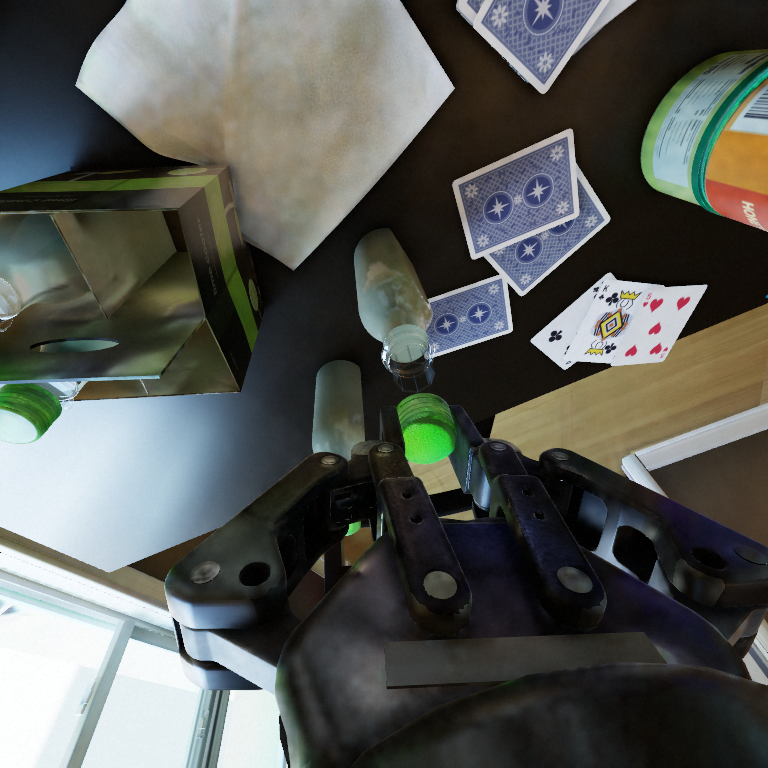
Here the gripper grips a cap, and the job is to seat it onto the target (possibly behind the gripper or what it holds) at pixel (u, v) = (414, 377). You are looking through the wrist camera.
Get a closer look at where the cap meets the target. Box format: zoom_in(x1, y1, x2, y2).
zoom_in(320, 320, 470, 470)
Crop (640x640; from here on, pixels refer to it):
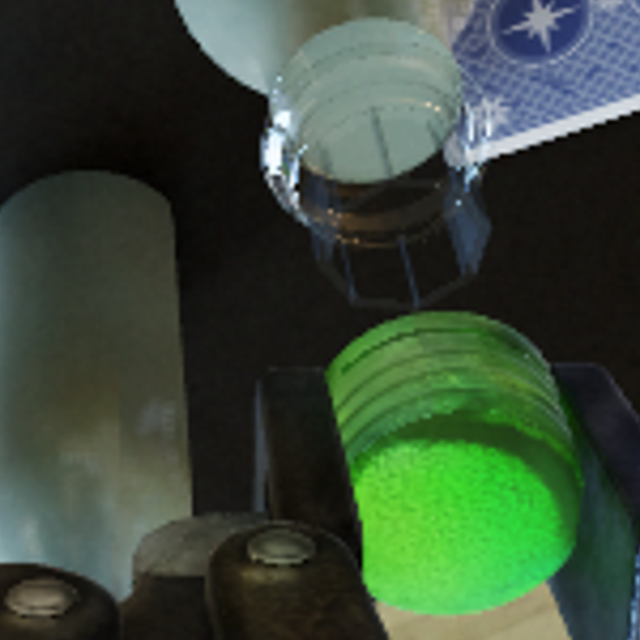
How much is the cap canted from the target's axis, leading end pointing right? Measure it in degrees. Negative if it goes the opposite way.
0
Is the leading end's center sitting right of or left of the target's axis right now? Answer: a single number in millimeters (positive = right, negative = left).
-1.5
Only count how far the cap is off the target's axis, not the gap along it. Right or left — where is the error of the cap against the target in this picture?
Left
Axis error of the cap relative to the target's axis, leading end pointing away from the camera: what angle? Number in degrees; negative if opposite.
+8
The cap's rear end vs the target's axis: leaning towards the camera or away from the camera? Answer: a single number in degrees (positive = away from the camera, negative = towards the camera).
-8
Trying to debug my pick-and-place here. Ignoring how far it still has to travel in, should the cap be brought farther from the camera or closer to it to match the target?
Closer
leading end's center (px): (432, 413)
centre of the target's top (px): (404, 245)
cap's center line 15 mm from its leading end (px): (455, 504)
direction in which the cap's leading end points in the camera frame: [-0.06, -0.51, 0.86]
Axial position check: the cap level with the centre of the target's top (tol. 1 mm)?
no
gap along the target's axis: 26.0 mm
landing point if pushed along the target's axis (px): (393, 259)
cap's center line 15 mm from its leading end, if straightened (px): (459, 520)
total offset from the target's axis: 2.3 mm
